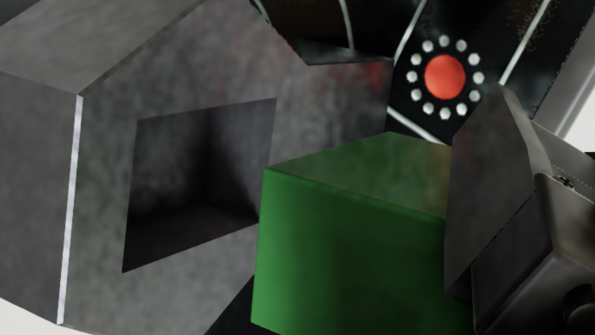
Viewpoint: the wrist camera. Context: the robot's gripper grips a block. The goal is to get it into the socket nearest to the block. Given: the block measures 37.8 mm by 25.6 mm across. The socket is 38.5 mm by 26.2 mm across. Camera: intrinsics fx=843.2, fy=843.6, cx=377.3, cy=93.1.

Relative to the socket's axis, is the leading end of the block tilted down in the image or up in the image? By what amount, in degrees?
Down, 0.6°
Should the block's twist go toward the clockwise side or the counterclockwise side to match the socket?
clockwise
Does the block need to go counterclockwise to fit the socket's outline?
No
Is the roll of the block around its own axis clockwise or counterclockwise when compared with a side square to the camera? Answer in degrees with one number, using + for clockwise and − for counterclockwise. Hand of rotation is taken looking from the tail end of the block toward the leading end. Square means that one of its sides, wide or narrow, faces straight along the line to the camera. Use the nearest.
-22.9
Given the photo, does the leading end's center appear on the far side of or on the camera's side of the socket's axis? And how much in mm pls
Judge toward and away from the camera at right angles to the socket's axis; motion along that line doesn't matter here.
Far side, 4.2 mm
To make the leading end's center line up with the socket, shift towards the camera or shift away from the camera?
Towards
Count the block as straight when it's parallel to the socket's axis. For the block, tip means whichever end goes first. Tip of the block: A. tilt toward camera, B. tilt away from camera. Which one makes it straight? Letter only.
A
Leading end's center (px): [325, 217]
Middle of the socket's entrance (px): [206, 177]
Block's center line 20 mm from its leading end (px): [426, 250]
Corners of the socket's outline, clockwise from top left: [137, 119], [277, 97], [261, 222], [121, 273]
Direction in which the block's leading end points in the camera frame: [-0.85, -0.19, 0.49]
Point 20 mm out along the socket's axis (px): [298, 207]
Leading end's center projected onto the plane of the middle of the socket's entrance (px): [219, 182]
